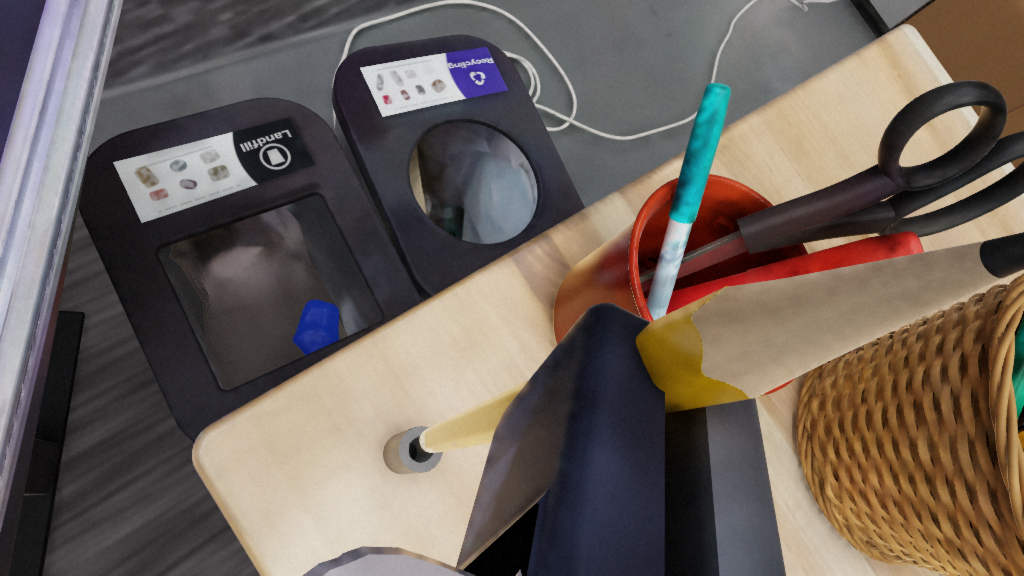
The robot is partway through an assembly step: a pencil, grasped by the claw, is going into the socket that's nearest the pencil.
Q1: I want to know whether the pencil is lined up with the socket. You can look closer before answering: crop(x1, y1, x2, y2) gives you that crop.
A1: crop(370, 390, 490, 510)
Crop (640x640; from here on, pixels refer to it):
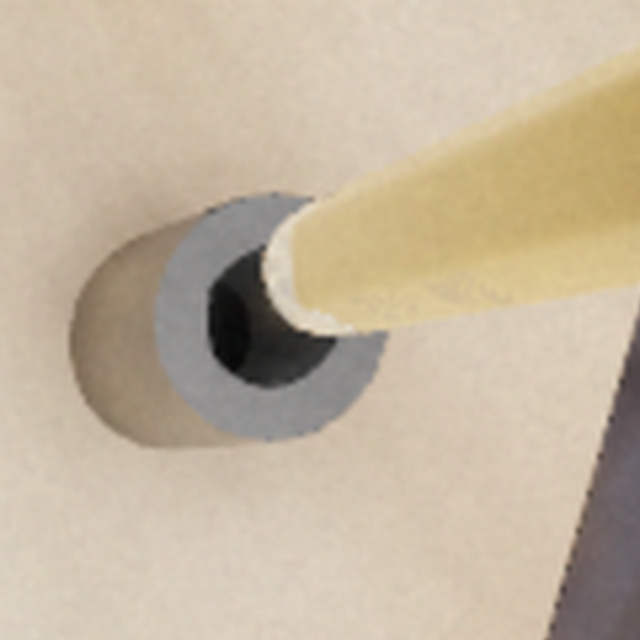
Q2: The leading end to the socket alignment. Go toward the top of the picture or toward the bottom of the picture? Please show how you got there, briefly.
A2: Leading end at [329, 268], socket at [273, 315]
Gap along the axis ≈ 33.7 mm
Pushed straight in, it lands at [206, 301]
Its miss has a component of 13.2 px toward the top of the picture
Scale that way ≈ 15.29 px/mm
Offset = 13.2 / 15.29 = 0.9 mm
Answer: Down
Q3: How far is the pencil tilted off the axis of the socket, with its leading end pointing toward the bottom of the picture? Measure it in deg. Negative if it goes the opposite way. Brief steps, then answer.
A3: Leading end at [329, 268]
50 mm back along its center line: [486, 216]
If it were straight, that would be at [606, 193]
The difference has a component of 26.3 px toward the bottom of the picture
At about 23.3 px/mm, that's 26.3 / 23.3 = 1.1 mm
Its back end leans asin(1.1 / 50) = 1° that way, so its leading end points toward the top of the picture
Answer: -1
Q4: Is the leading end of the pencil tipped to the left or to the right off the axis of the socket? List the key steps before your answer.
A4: Leading end at [329, 268]
50 mm back along its center line: [486, 216]
If it were straight, that would be at [606, 193]
The difference has a component of 116.8 px to the left
At about 21.73 px/mm, that's 116.8 / 21.73 = 5.4 mm
Its back end leans asin(5.4 / 50) = 6° that way, so its leading end points to the right
Answer: Right
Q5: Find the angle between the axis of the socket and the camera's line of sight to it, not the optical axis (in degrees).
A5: 13°
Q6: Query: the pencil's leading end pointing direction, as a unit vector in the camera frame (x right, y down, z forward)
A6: [-0.26, 0.28, 0.92]
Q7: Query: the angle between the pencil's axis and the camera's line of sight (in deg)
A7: 8°
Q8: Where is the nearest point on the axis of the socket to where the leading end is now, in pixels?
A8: [405, 285]
